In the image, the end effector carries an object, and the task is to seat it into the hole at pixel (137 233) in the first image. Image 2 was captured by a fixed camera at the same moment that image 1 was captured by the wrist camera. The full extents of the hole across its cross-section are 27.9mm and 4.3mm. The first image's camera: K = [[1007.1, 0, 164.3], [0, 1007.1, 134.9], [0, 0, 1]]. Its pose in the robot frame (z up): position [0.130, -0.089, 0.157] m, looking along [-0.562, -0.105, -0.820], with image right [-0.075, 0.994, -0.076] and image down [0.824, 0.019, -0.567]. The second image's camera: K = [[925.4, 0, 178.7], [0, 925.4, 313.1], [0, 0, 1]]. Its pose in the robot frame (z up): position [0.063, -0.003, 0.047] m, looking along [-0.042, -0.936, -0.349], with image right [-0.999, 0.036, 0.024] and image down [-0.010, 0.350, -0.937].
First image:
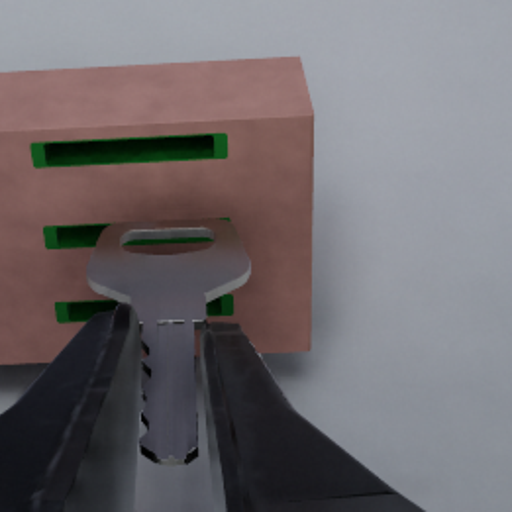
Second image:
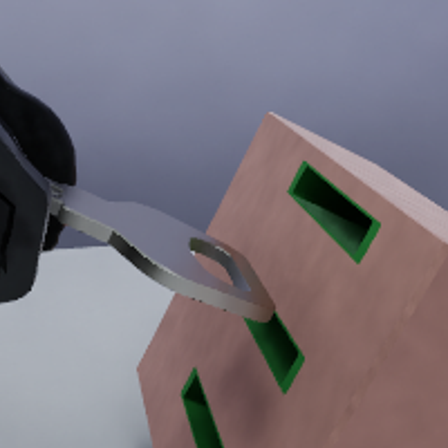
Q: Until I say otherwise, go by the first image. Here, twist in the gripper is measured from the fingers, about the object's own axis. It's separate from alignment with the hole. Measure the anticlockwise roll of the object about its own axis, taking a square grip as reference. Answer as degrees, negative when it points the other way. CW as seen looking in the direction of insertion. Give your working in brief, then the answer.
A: Across its leading end, its midline runs from (105, 226) to (230, 221)
Square in the fingers, that would run from (105, 227) to (230, 221)
So it's rolled about 0°
So: 0
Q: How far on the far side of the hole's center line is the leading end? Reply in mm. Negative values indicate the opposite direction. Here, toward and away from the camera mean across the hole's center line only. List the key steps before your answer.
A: The first image: leading end at (168, 224), hole at (137, 233)
The second image: leading end at (258, 287), hole at (263, 323)
Let g be the gap along the axis, d the offset away from the first image's camera, and s the offset to the right in the first image
s ≈ 5.2 mm
In the first image it looks -1.8 mm out along the axis: 0.59 g + 0.81 d - 0.02 s = -1.8
In the second image it looks 2.3 mm out along the axis: 0.93 g + 0.12 d - 0.33 s = 2.3
Solving: g = 5.1 mm, d = -5.8 mm
So: -5.8
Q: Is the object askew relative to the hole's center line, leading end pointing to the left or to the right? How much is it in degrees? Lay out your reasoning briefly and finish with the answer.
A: Leading end at (168, 224)
50 mm back along its center line: (168, 460)
If it were straight, that would be at (166, 462)
The difference has a component of 1.3 px to the right
At about 8.17 px/mm, that's 1.3 / 8.17 = 0.2 mm
Its rear end leans asin(0.2 / 50) = 0° that way
So: 0 degrees
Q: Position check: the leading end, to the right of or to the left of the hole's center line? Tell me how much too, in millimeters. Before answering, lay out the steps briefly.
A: Leading end at (168, 224), hole at (137, 233)
Gap along the axis ≈ 5.0 mm
Pushed straight in, it lands at (168, 206)
Its miss has a component of 30.2 px to the right
Scale that way ≈ 5.85 px/mm
Offset = 30.2 / 5.85 = 5.2 mm
So: Right, 5.2 mm
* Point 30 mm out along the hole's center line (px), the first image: (131, 354)
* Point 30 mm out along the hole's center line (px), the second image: (44, 230)
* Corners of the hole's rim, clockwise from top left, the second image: (249, 273), (299, 353), (281, 385), (235, 299)
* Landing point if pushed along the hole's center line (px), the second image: (294, 303)
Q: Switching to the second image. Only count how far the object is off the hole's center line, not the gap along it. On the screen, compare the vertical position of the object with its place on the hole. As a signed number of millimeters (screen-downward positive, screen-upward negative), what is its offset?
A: -3.7 mm
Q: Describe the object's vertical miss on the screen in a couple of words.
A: Too far up
